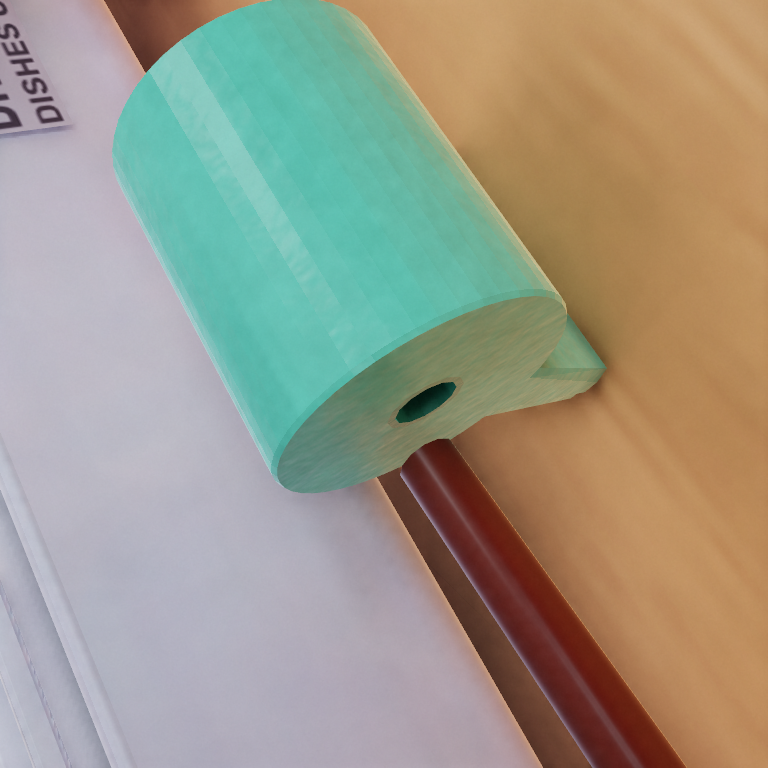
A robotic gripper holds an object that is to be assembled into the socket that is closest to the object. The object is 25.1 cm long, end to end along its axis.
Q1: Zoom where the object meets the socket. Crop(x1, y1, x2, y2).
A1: crop(200, 350, 570, 720)
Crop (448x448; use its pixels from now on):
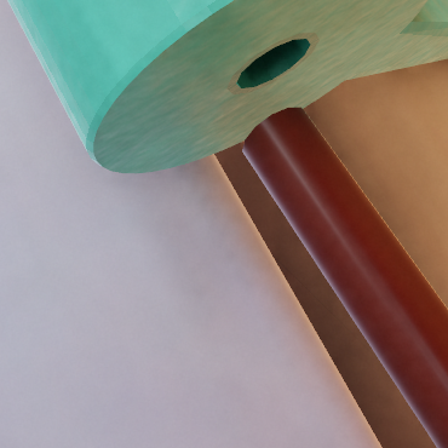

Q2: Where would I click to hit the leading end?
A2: x=274, y=132

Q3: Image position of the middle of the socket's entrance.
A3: x=273, y=63

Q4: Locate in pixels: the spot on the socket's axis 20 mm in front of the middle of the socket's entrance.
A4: x=397, y=264

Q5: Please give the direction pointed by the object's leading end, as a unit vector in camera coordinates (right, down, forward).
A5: [-0.49, -0.70, 0.52]

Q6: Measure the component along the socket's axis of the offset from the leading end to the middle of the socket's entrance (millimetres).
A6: 4.8 mm

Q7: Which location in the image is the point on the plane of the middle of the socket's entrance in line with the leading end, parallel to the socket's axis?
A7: x=247, y=86

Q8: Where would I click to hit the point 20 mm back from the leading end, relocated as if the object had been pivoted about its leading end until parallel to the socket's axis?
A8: x=398, y=338

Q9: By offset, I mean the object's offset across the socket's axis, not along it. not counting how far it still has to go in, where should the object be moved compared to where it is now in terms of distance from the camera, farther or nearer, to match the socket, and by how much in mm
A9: nearer, 1.6 mm

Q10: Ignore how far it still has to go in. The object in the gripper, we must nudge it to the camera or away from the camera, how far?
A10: To the camera, 1.6 mm.

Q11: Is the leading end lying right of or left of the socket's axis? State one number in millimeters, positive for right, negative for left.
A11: -3.0

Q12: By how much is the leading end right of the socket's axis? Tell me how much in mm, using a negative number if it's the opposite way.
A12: -3.0

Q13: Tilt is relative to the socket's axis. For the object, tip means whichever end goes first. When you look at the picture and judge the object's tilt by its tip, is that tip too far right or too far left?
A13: The tip is too far left.

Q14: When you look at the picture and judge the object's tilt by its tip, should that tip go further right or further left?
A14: The tip should go further right.

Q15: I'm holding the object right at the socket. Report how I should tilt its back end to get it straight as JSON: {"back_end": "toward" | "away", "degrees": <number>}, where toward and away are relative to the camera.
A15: {"back_end": "away", "degrees": 11}

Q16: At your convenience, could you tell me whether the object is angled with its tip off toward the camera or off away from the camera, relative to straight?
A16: Away

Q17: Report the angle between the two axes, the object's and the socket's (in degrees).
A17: 11 deg
